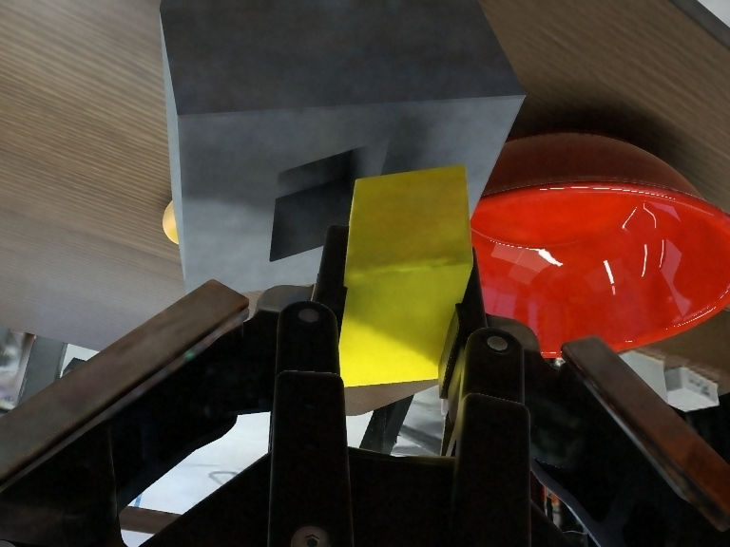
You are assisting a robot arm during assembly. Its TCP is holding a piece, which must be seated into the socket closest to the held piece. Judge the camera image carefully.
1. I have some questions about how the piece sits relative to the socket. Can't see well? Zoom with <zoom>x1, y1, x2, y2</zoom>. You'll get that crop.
<zoom>180, 100, 600, 520</zoom>
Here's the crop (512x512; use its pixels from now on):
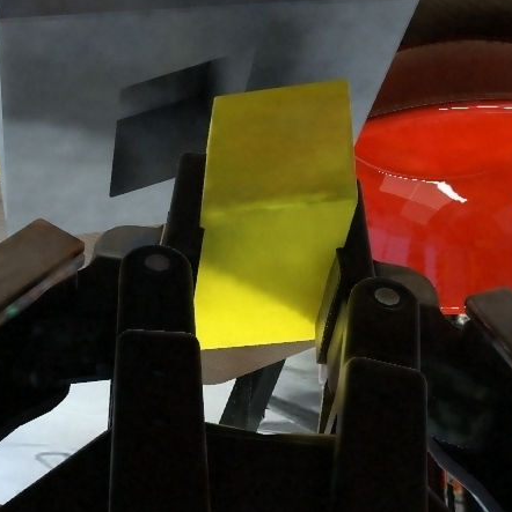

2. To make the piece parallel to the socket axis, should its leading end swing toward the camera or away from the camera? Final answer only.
toward

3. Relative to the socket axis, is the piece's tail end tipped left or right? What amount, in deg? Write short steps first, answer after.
Leading end at (266, 159)
30 mm back along its center line: (260, 254)
If it were straight, that would be at (305, 274)
The difference has a component of 38.0 px left
At about 4.98 px/mm, that's 38.0 / 4.98 = 7.6 mm
Its tail end leans asin(7.6 / 30) = 15° that way, so its leading end points right
So: left, 15 degrees
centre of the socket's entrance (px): (177, 128)
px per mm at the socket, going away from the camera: 2.6
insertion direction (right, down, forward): [-0.25, -0.82, 0.52]
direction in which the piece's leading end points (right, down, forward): [0.07, -0.67, 0.74]
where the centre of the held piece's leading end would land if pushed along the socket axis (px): (248, 108)
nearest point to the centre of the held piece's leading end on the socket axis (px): (191, 179)
